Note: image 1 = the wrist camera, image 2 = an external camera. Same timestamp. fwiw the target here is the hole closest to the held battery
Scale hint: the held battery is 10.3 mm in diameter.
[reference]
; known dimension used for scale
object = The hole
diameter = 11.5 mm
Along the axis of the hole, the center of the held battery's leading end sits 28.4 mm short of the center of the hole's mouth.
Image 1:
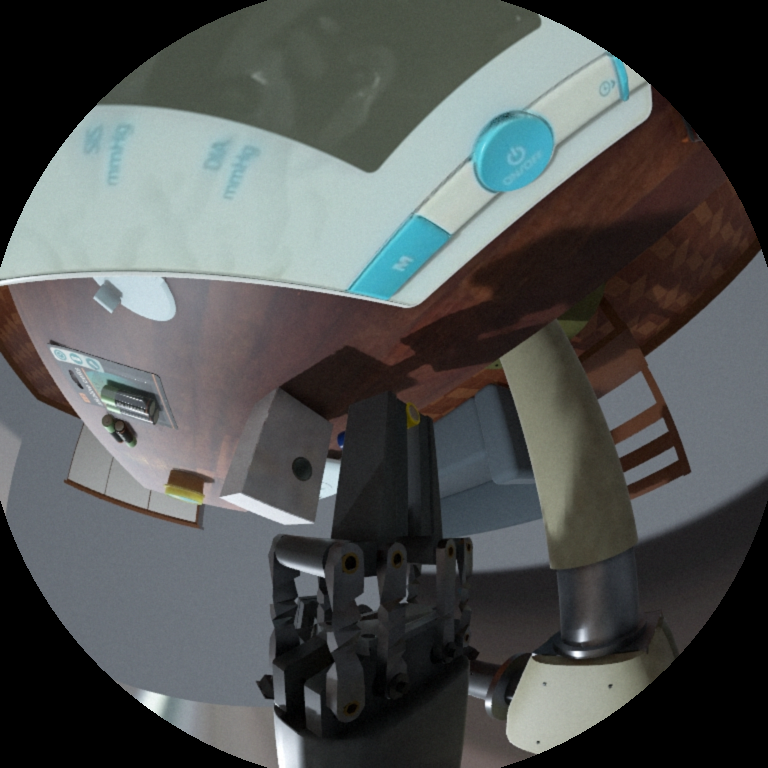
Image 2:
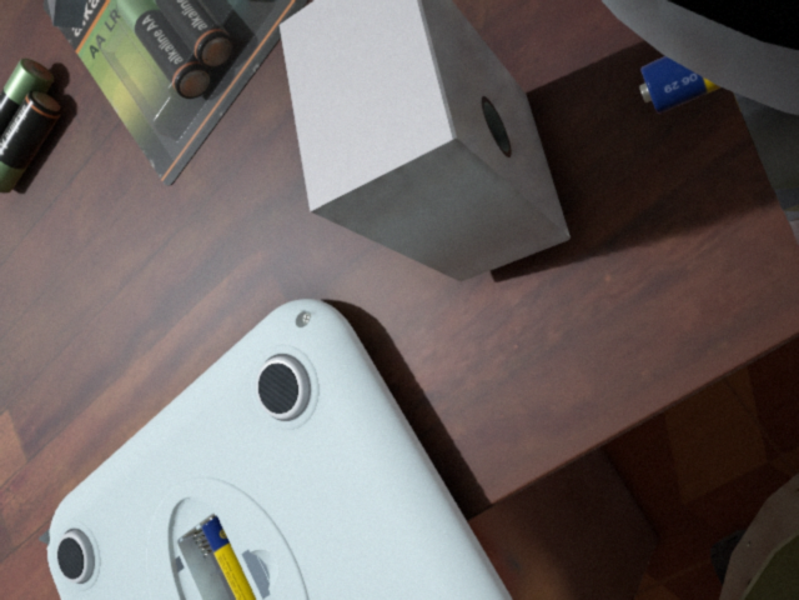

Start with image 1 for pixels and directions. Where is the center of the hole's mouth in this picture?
(302, 468)
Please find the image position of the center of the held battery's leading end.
(342, 442)
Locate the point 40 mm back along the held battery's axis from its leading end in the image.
(406, 416)
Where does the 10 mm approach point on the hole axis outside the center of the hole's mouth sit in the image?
(313, 465)
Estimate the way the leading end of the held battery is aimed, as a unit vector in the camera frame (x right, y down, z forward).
[-0.78, 0.40, 0.49]
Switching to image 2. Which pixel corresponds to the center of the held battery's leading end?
(642, 94)
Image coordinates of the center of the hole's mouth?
(496, 127)
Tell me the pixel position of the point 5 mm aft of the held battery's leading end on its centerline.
(666, 83)
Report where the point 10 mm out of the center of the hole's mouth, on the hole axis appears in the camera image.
(540, 105)
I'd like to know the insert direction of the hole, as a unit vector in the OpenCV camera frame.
[-0.83, 0.33, 0.45]
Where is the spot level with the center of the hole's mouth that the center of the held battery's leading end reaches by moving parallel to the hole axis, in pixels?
(516, 153)
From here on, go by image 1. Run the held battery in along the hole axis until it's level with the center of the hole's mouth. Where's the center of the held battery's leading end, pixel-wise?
(309, 454)
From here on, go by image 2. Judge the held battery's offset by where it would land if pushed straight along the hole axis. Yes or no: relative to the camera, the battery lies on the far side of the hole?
Yes
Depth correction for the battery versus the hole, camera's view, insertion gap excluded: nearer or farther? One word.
nearer
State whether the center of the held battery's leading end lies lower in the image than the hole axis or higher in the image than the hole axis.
Lower
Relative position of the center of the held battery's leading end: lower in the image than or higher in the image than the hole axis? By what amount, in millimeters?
Lower, 7.1 mm
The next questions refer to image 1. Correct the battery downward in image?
Yes
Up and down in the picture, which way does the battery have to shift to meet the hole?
Down
